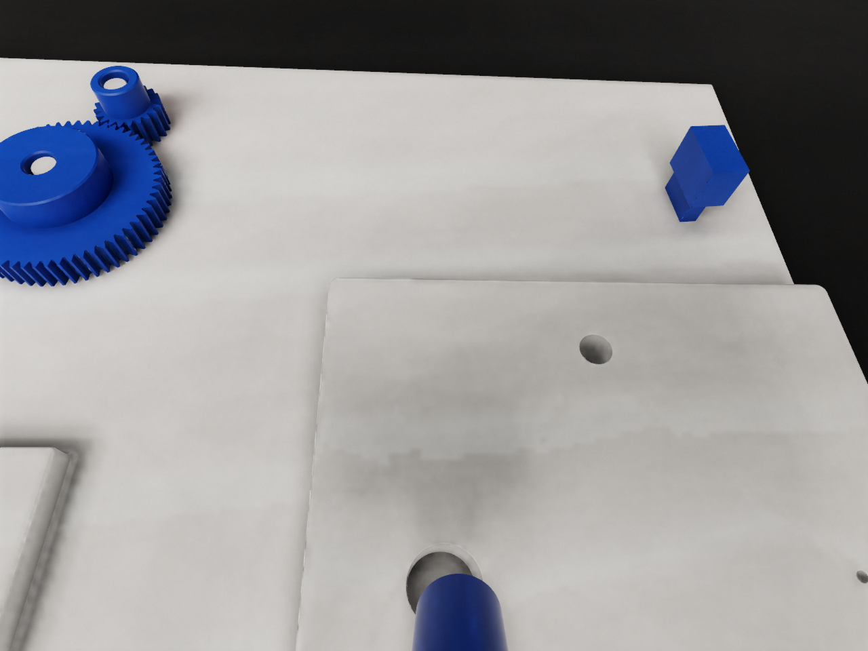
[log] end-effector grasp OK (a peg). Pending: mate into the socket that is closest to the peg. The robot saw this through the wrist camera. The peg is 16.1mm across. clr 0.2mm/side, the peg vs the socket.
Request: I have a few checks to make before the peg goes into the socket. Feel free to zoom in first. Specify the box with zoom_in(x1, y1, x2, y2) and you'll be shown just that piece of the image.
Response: zoom_in(360, 481, 530, 651)
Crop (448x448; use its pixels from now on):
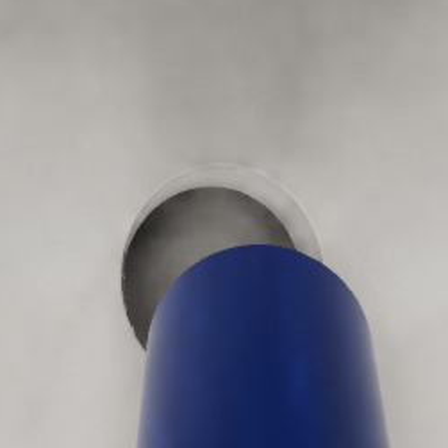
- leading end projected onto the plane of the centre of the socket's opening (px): [240, 356]
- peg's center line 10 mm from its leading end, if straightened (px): [274, 348]
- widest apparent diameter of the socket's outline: 223 px
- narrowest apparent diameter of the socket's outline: 197 px
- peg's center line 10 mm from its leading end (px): [262, 440]

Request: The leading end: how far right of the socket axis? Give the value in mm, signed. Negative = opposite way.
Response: 1.4

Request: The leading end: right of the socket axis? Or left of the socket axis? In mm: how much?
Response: right, 1.4 mm

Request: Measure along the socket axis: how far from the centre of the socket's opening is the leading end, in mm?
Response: Hard to tell when looking along the axis: roughly 7 to 21 mm. A look from the side would settle it.
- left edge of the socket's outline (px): [121, 273]

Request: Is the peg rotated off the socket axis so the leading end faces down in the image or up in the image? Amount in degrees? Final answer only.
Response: up, 31°
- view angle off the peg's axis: 30°
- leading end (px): [259, 351]
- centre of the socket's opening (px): [222, 274]

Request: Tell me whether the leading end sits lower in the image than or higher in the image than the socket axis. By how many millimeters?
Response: lower, 6.0 mm

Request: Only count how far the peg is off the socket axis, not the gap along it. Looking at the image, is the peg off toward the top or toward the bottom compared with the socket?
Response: It's off toward the bottom of the image.

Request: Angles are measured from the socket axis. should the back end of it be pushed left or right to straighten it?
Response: right

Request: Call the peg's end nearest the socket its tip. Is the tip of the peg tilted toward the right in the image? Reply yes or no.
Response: yes
